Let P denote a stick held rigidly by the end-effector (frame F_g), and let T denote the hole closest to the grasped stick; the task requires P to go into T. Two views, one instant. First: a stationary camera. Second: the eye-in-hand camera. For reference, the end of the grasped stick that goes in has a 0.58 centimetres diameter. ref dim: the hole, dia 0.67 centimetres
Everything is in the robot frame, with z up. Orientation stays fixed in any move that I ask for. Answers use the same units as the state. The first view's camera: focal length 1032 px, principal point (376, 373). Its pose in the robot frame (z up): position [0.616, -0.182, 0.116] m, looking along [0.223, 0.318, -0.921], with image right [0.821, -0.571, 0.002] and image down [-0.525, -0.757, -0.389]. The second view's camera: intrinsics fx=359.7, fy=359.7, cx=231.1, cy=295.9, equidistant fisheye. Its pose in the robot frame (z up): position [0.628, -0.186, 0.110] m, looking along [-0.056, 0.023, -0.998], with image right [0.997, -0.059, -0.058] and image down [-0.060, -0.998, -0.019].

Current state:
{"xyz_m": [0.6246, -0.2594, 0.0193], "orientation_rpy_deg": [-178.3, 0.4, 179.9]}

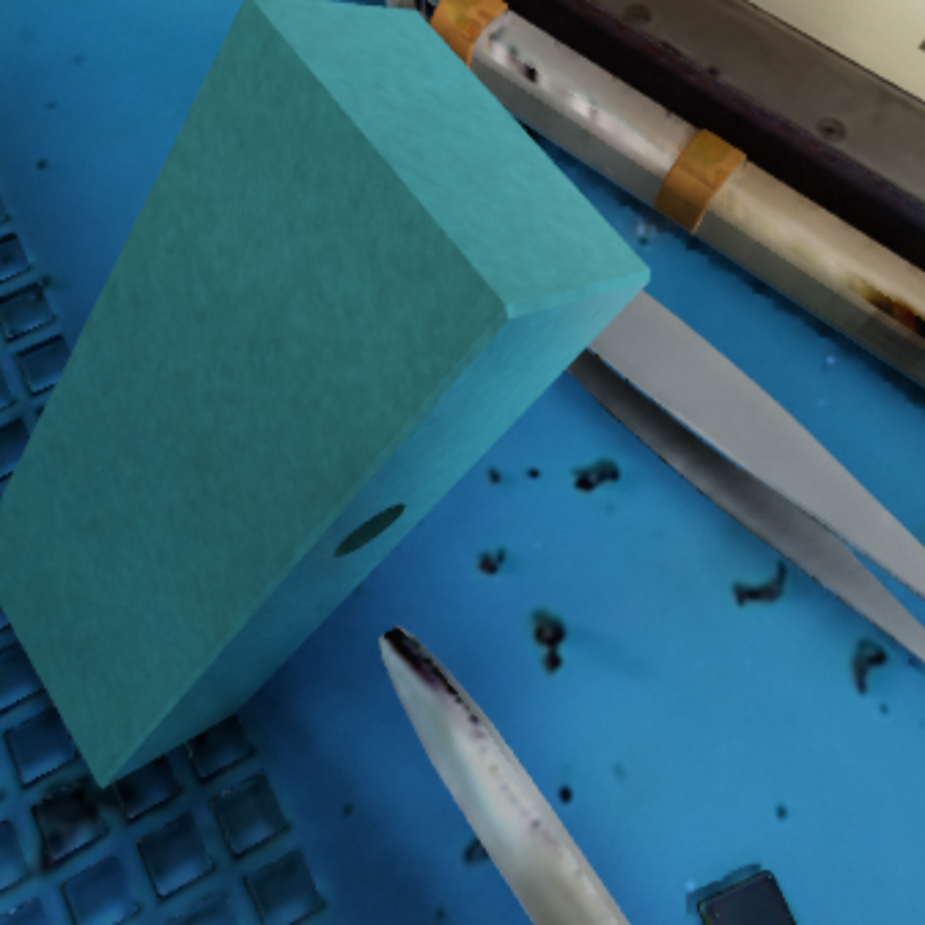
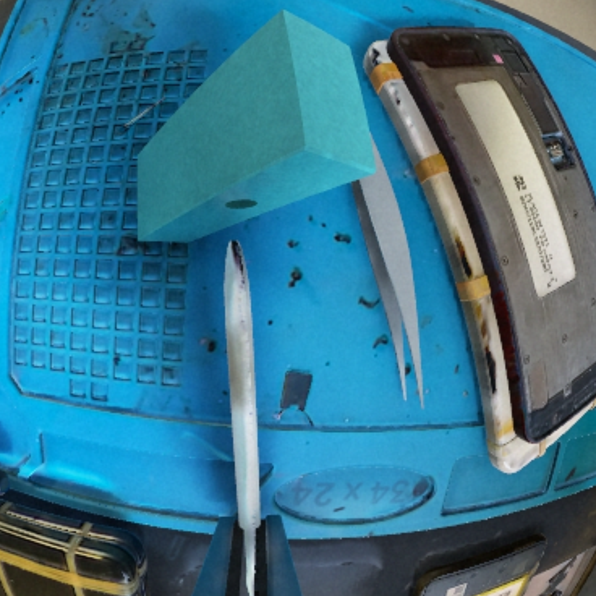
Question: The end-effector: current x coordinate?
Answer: 0.6246 m

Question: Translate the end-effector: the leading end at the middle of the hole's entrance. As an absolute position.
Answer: [0.6269, -0.2535, 0.0284]

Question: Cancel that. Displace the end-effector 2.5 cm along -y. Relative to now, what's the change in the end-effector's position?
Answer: [0.0000, -0.0250, 0.0000]
